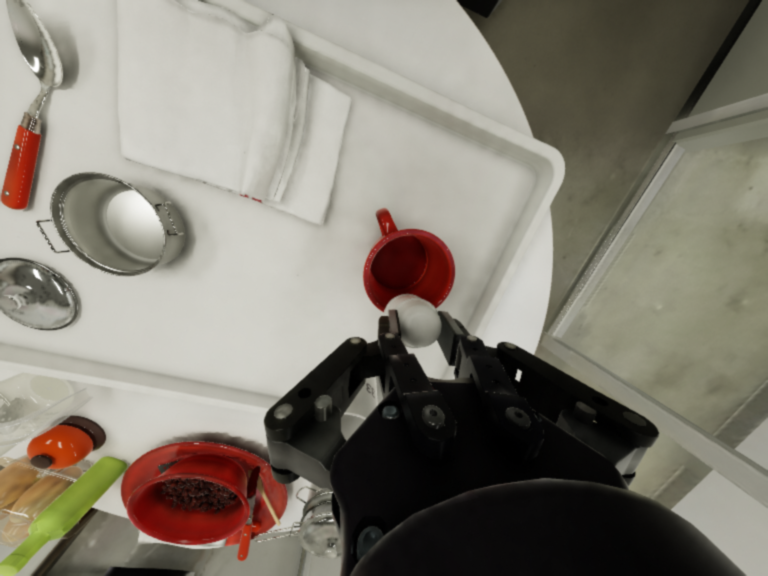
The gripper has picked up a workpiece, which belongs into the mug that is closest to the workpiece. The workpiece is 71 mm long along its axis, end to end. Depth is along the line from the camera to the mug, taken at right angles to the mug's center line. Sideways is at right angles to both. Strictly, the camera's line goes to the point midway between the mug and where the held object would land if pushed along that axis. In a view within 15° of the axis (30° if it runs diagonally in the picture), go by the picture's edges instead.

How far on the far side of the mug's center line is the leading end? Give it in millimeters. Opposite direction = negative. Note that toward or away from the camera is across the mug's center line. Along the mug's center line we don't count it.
29

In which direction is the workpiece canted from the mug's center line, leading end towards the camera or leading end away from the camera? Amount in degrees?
19° away
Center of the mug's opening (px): (410, 277)
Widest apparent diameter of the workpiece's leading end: 48 px
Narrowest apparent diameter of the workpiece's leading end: 47 px
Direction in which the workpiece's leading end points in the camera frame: [-0.04, 0.05, 1.00]

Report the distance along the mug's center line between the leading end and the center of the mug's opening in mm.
Unclear at this size: roughly 12 to 35 mm. A closer look would settle it.
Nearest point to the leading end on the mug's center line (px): (413, 281)
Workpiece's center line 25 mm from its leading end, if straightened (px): (412, 330)
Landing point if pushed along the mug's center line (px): (404, 311)
